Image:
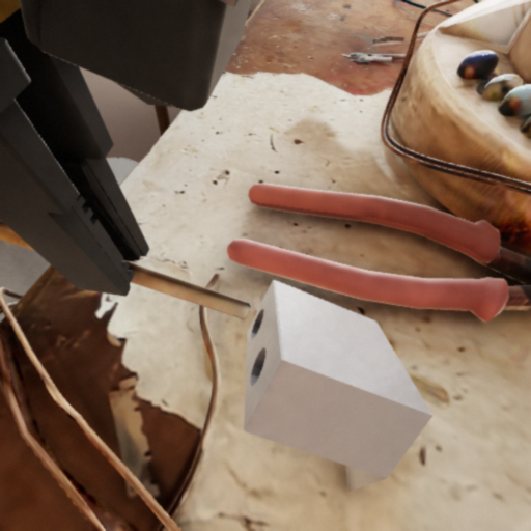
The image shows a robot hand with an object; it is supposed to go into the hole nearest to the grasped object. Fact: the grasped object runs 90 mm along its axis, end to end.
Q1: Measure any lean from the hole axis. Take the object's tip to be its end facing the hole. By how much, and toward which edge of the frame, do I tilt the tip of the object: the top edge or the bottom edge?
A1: 2.7° toward the bottom edge

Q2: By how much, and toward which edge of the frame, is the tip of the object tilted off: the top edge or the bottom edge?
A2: 2.7° toward the top edge

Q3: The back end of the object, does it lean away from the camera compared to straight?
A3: Yes

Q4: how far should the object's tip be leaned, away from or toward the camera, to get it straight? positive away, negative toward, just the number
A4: +4.5°

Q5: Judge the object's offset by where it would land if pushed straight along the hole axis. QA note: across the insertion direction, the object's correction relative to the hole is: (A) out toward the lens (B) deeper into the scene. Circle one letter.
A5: B
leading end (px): [248, 311]
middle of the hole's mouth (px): [257, 324]
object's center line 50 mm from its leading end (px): [92, 259]
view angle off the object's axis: 84.7°
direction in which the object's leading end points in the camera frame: [0.94, 0.33, 0.09]
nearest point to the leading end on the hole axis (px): [242, 318]
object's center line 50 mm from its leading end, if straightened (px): [91, 250]
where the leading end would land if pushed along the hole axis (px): [264, 317]
